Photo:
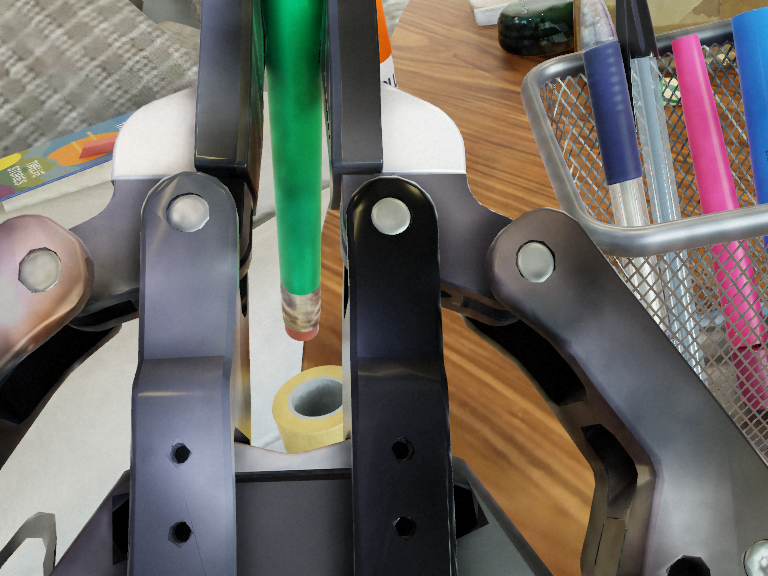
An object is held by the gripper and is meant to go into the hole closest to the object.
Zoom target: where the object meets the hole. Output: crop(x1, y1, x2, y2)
crop(200, 230, 450, 480)
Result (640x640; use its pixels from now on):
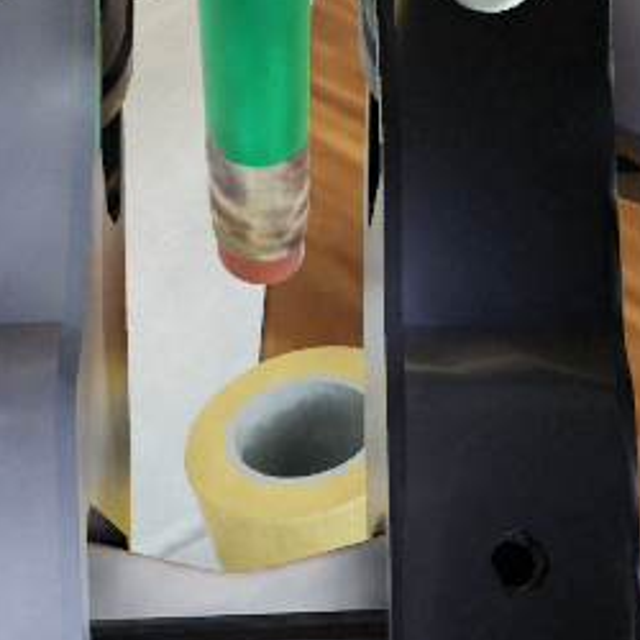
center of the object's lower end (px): [260, 252]
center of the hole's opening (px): [304, 429]
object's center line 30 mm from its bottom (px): [252, 98]
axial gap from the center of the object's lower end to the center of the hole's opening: 22.8 mm
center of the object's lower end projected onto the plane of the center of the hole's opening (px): [312, 417]
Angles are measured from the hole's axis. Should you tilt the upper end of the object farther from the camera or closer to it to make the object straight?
farther
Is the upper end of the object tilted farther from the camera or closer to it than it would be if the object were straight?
closer
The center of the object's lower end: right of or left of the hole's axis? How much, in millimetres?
right, 1.2 mm
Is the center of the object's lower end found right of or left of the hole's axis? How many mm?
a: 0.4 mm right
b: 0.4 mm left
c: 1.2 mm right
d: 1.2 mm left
c
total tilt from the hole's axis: 27.8°
